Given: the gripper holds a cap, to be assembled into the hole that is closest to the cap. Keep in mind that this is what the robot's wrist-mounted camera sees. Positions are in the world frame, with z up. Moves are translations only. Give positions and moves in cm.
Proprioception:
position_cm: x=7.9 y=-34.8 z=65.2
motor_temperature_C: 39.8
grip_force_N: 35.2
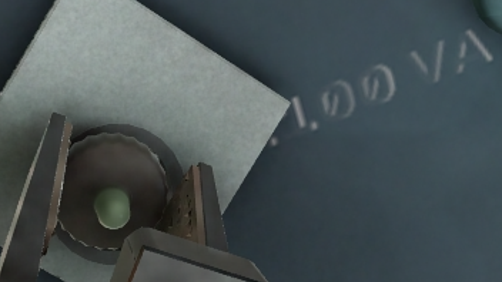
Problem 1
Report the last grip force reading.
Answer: 35.2 N
